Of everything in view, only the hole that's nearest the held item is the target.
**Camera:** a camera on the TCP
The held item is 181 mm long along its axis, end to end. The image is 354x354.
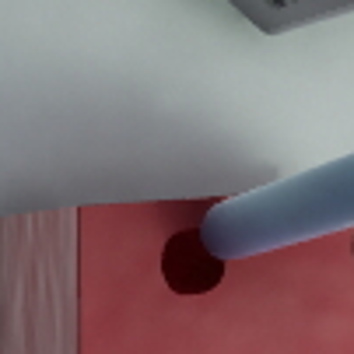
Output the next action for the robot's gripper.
Tilt the held item's tail end 3 deg down in the image and 4 deg farther from the camera, pivoting on its leading end. Shift the held item 3.6 mm down in the image and 3.4 mm closer to the camera. Then slide it straight in.
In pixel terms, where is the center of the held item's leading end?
[229, 231]
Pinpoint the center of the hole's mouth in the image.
[193, 261]
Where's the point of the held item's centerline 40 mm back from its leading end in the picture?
[319, 200]
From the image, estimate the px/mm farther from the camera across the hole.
7.6
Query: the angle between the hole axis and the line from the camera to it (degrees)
17 deg
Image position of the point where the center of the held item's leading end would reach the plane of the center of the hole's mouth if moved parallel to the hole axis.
[219, 231]
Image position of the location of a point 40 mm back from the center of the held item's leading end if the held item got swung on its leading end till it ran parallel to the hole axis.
[342, 222]
